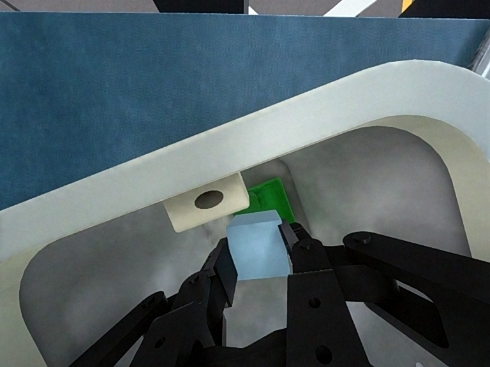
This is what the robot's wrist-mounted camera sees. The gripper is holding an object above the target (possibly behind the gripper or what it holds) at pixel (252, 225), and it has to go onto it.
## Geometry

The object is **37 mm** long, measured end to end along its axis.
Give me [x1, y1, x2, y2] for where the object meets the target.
[200, 180, 300, 280]
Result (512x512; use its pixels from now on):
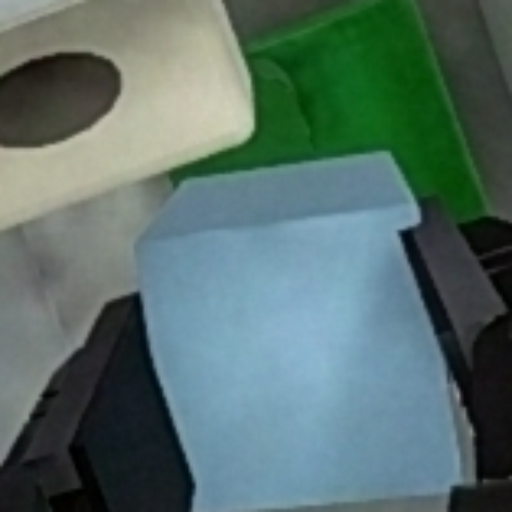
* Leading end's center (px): [300, 267]
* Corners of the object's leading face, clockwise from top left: [181, 178], [390, 149], [423, 358], [213, 381]
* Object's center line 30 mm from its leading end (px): [296, 340]
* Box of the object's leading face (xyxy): [181, 149, 423, 381]
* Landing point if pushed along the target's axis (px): [294, 230]
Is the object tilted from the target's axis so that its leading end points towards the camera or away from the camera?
Away
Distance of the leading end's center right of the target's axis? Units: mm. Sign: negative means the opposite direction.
5
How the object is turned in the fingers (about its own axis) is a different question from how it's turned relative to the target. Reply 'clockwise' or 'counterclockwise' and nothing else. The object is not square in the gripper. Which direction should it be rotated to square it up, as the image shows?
counterclockwise
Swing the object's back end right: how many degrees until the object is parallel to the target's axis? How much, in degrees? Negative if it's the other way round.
5
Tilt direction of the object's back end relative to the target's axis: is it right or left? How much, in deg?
Left, 5°
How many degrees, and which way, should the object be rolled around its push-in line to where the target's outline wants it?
11° counterclockwise.
